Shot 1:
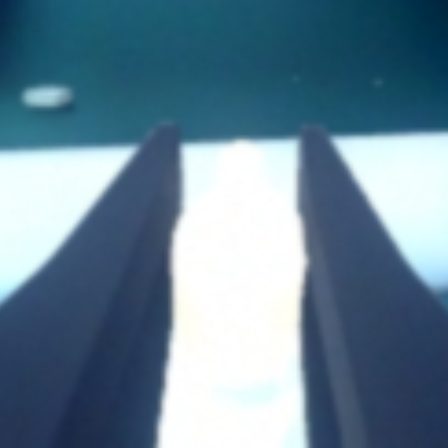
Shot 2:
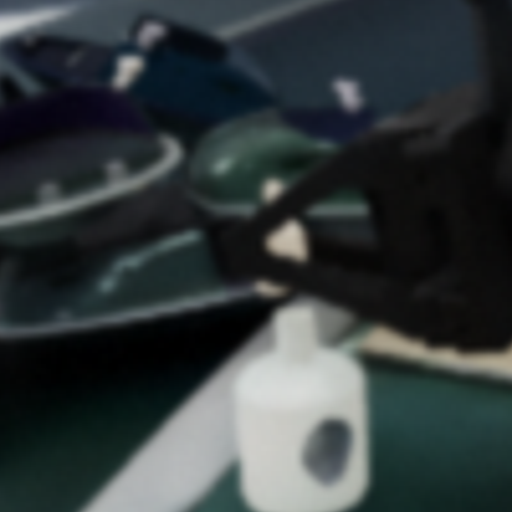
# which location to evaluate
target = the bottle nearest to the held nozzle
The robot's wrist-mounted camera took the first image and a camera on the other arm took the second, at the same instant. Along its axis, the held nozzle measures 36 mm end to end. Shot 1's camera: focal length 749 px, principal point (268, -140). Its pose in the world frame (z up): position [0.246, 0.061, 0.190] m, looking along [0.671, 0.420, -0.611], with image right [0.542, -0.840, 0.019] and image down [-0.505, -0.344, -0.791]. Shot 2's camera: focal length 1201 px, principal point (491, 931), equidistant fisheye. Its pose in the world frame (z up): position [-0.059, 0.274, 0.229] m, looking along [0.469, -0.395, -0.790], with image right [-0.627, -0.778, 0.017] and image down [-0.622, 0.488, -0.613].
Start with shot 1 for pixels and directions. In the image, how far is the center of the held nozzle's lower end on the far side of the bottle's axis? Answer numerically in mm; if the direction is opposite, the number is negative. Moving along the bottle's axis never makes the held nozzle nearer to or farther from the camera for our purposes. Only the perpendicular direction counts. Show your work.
Shot 1: leading end at (238, 314), bottle at (252, 365)
Shot 2: leading end at (283, 284), bottle at (294, 313)
Let g be the gap along the axis, d the offset away from shot 1's camera, and s the offset to the right in shot 1
s ≈ -2.0 mm
In shot 1 it looks 5.6 mm out along the axis: 0.31 g + 0.95 d + 0.02 s = 5.6
In shot 2 it looks 10.5 mm out along the axis: 0.92 g + 0.17 d + 0.34 s = 10.5
Solving: g = 11.8 mm, d = 2.1 mm
Answer: +2.1

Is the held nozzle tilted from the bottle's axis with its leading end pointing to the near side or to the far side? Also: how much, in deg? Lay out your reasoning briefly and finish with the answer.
Leading end at (238, 314)
30 mm back along its center line: (233, 184)
If it were straight, that would be at (236, 199)
The difference has a component of 15.0 px to the far side
At about 8.73 px/mm, that's 15.0 / 8.73 = 1.7 mm
Its back end leans asin(1.7 / 30) = 3° that way, so its leading end points to the near side
Answer: Near side, 3 deg
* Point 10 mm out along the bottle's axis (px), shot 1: (253, 337)
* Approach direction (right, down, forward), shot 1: [-0.02, 0.79, 0.61]
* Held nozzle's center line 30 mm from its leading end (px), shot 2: (271, 201)
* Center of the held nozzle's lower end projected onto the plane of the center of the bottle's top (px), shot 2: (286, 315)
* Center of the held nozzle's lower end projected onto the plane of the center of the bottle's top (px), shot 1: (238, 349)

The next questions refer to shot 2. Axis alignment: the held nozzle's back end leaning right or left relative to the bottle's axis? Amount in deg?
Left, 3 deg

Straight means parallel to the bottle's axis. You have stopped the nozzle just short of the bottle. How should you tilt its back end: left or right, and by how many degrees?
Right, 3°
